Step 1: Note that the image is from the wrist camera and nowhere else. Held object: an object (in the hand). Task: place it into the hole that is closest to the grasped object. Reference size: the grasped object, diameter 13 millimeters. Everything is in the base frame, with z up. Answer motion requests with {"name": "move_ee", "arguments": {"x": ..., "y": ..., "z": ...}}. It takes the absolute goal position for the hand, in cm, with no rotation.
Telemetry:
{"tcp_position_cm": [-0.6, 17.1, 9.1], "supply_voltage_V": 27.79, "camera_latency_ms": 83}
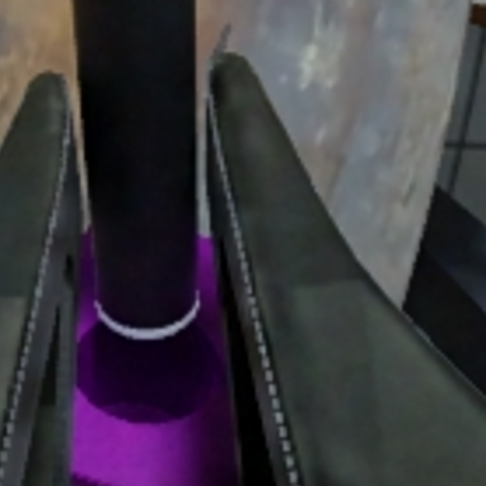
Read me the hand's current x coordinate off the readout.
-0.6 cm
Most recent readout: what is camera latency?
83 ms
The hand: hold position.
{"name": "move_ee", "arguments": {"x": -0.6, "y": 17.1, "z": 9.1}}
